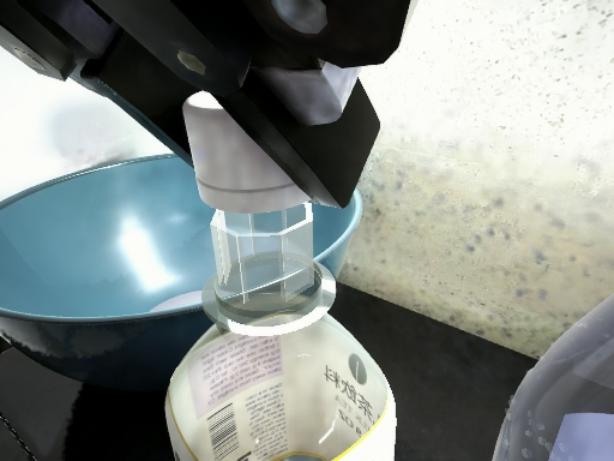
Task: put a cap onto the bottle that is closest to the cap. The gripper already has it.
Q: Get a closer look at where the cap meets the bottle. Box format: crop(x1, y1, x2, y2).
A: crop(190, 120, 380, 310)
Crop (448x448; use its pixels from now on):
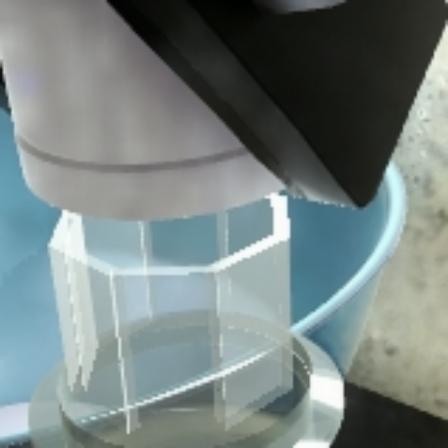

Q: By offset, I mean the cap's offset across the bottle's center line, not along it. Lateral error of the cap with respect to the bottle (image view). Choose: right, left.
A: Right

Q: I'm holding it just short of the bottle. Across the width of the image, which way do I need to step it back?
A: To the left.

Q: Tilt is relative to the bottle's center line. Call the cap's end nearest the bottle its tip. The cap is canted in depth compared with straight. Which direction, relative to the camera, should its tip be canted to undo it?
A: Toward the camera

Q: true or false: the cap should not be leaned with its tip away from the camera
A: true

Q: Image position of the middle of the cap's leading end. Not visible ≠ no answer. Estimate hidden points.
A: (179, 149)

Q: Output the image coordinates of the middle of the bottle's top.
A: (172, 220)

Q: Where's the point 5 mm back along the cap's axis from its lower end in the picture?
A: (172, 99)

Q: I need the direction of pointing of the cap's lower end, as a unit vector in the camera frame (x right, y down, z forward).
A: [0.08, 0.86, 0.50]

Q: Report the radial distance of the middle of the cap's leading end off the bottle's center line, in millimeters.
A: 2
